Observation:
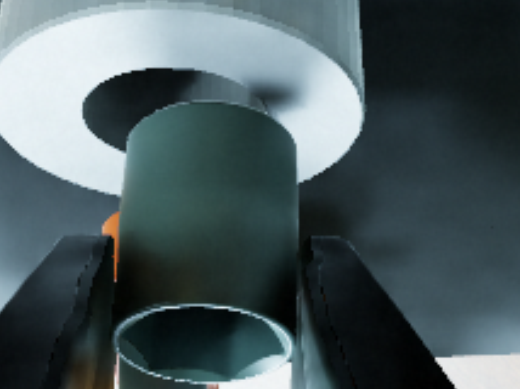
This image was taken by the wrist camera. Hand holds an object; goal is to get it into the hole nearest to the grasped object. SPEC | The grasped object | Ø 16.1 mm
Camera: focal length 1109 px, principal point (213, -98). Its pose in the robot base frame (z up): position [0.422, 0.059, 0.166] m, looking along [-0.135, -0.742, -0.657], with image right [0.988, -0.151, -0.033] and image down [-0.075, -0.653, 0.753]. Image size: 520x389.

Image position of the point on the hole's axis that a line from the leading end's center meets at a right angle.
(171, 156)

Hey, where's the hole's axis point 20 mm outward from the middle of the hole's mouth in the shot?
(161, 321)

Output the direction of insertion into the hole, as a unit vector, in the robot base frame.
[0.00, 0.00, -1.00]

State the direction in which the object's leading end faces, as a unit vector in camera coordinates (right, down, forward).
[0.04, -0.71, 0.71]

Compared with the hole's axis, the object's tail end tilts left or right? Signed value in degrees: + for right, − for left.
0

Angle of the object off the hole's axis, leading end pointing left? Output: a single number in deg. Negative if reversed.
0

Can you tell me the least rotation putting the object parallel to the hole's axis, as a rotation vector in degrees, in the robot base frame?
[4, 0, 0]

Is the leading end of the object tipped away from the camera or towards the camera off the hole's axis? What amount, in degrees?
away, 4°

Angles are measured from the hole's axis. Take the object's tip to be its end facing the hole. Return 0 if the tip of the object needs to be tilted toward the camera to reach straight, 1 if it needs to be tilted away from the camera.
0

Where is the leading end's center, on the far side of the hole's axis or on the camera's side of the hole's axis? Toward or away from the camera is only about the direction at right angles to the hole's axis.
camera's side

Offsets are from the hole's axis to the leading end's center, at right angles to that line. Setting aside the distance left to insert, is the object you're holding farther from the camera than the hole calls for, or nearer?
Nearer

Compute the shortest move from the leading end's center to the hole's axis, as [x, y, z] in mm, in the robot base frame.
[-4.1, -1.6, 0.0]

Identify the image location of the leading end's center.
(212, 146)

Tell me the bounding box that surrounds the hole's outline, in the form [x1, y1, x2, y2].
[81, 67, 267, 162]

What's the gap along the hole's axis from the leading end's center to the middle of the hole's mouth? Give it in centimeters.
0.4 cm

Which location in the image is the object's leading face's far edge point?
(208, 190)

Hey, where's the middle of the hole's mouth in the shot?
(174, 117)

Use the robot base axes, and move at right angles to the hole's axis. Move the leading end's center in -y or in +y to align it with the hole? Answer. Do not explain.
-y

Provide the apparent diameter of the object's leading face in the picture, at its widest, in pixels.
170 px

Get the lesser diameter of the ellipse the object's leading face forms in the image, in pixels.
93 px

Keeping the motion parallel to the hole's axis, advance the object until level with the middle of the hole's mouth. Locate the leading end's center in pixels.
(213, 107)
